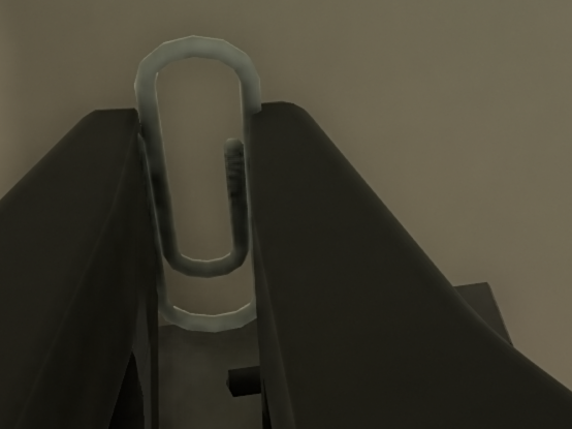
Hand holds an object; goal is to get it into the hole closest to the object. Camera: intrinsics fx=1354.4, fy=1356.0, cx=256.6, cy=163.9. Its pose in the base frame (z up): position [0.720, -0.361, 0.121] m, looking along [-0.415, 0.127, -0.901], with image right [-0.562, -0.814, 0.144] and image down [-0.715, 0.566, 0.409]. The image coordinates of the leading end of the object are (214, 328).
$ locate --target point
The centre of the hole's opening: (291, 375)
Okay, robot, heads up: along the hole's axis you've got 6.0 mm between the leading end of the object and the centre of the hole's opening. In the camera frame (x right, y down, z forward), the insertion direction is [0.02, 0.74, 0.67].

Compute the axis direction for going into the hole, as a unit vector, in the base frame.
[-0.82, 0.49, -0.30]
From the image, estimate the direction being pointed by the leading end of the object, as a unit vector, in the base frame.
[-0.79, 0.42, -0.45]
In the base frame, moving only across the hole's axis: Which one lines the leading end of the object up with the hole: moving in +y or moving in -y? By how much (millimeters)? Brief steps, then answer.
Move right ≈ 5.3 mm, along [-0.54, -0.83, 0.12]
Move away from the camera ≈ 0.5 mm, along [0.19, -0.27, -0.95]
y: 5.3 × -0.83 + 0.5 × -0.27 = -4.5 mm
=> 4.5 mm -y
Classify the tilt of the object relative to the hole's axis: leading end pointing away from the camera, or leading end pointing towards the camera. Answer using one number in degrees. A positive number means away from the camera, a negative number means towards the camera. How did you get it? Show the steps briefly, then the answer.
If it were straight, the object would be seen about 41° from end-on
It's seen about 31° from end-on
Its rear end leans 41 - 31 = 10° towards the camera, so its leading end points away from the camera
=> 10
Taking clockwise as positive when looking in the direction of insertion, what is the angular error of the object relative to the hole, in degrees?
7°
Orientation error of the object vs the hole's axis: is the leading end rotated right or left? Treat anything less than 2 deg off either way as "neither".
neither
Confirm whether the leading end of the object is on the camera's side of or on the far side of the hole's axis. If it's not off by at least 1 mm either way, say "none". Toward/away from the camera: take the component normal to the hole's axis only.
none
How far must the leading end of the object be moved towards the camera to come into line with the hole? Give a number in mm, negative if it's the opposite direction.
-0.5
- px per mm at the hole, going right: 13.7
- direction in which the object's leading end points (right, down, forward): [0.04, 0.62, 0.79]
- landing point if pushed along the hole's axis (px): (218, 382)
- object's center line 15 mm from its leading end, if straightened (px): (204, 170)
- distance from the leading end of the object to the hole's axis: 5.4 mm
